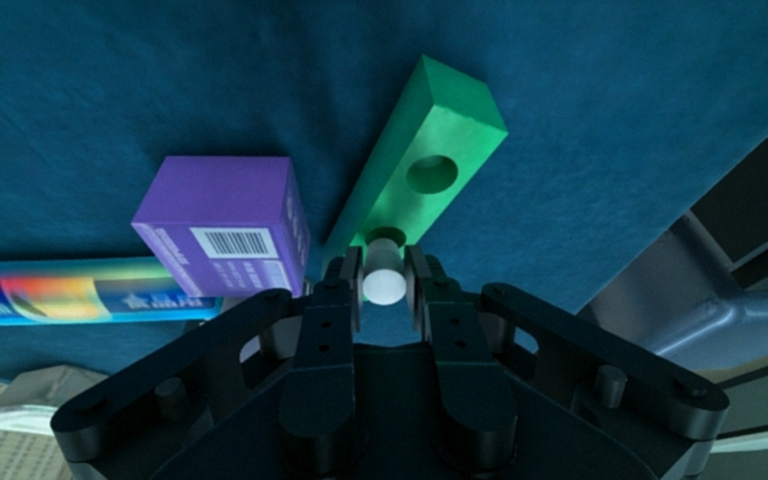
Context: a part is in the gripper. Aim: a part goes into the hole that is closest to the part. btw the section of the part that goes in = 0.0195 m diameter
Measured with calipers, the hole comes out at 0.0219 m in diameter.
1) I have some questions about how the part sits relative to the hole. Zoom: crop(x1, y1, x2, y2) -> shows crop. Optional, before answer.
crop(330, 190, 460, 320)
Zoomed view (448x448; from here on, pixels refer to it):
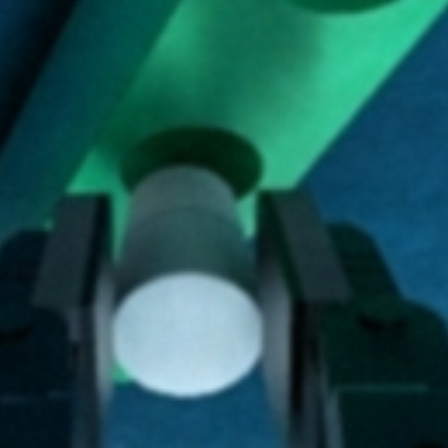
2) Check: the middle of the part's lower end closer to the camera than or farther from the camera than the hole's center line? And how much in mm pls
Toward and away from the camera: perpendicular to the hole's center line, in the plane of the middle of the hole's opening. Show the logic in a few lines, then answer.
Leading end at [182, 212], hole at [191, 172]
Gap along the axis ≈ 4.9 mm
Pushed straight in, it lands at [180, 186]
Its miss has a component of 13.5 px farther from the camera
Scale that way ≈ 3.94 px/mm
Offset = 13.5 / 3.94 = 3.4 mm
Answer: farther, 3.4 mm
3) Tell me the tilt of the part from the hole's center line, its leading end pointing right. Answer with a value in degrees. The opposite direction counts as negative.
0
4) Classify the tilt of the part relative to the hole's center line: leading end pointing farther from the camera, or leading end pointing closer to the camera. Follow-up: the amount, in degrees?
farther, 22°
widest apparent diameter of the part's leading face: 111 px
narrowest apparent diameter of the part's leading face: 93 px
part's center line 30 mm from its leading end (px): [187, 337]
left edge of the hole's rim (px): [119, 176]
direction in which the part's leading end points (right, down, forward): [-0.02, -0.51, 0.86]
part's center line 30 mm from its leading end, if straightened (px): [192, 392]
